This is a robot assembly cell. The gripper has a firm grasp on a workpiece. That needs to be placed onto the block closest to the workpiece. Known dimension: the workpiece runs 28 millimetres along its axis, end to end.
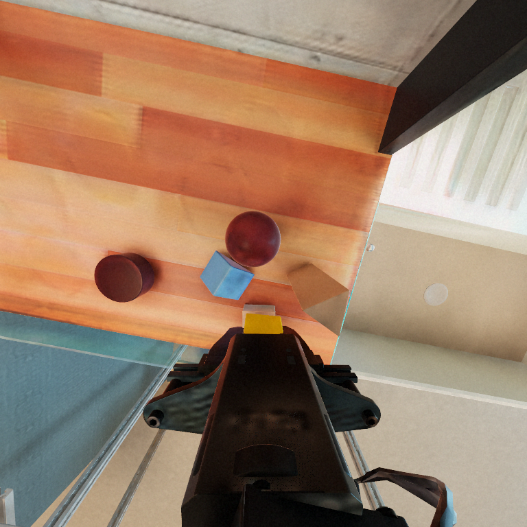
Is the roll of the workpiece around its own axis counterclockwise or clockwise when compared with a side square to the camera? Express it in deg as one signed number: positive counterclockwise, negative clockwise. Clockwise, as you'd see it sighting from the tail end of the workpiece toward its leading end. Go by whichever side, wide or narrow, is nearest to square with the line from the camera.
-7.2
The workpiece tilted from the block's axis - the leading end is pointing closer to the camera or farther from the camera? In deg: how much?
closer, 10.8°
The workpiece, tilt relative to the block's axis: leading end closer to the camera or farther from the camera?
closer
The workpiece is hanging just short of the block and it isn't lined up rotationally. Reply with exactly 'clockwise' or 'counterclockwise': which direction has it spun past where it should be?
clockwise
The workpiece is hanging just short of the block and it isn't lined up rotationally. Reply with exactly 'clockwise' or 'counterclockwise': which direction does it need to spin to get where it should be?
counterclockwise
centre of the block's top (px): (258, 326)
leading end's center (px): (261, 328)
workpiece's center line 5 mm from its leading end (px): (261, 332)
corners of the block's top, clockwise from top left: (242, 310), (275, 311), (274, 342), (241, 340)
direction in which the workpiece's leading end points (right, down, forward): [-0.01, -0.36, 0.93]
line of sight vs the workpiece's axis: 40.8°
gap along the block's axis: 0.58 cm
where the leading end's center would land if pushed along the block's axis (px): (261, 324)
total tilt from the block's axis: 11.0°
